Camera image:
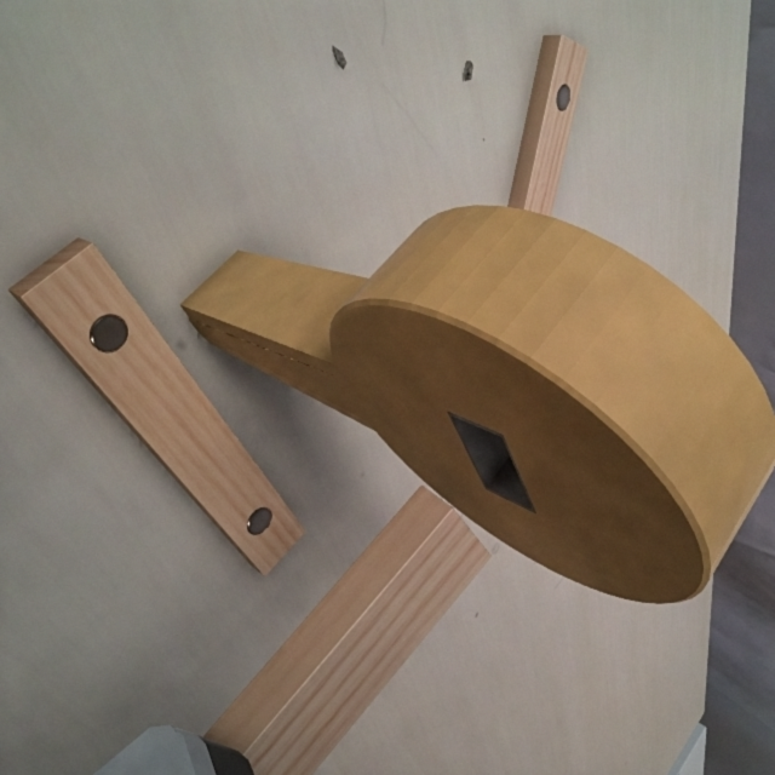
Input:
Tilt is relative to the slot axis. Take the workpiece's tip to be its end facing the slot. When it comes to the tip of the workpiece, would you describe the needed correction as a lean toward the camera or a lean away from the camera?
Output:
Away
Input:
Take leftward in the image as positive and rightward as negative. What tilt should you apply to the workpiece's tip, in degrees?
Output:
3°
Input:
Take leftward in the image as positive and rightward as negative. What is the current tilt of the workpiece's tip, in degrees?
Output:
-3°
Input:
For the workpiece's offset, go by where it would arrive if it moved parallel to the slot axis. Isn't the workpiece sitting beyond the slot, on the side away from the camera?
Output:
Yes
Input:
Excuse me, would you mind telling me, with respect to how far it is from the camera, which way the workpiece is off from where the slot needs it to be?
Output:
Too far from the camera
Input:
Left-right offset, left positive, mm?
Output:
-1.0 mm
